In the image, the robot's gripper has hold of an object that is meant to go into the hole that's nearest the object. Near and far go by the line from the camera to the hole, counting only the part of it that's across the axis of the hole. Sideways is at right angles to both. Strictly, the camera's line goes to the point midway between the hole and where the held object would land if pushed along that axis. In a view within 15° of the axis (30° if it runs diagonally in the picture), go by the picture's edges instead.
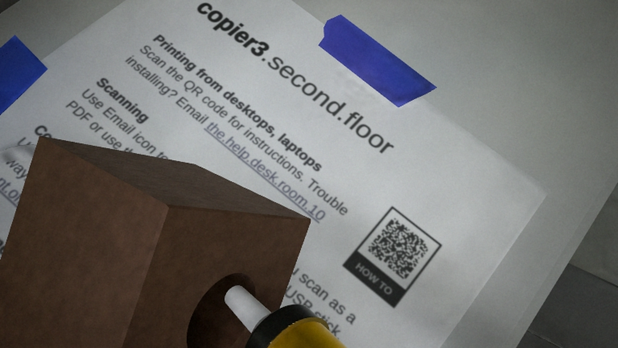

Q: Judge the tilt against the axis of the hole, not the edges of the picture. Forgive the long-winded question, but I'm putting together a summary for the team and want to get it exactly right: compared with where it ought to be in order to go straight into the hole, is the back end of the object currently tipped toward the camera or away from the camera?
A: Toward
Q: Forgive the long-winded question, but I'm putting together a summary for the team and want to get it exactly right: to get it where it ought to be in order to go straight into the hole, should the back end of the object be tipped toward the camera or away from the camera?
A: Away
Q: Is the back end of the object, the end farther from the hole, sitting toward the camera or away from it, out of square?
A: Toward the camera
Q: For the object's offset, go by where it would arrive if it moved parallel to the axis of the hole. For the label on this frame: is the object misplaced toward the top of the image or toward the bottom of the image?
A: Top
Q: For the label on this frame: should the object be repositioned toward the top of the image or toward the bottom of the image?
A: Bottom
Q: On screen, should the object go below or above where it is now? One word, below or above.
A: below
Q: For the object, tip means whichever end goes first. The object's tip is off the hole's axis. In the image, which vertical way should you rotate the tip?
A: Down
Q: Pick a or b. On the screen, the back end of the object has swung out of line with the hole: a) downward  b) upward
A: a
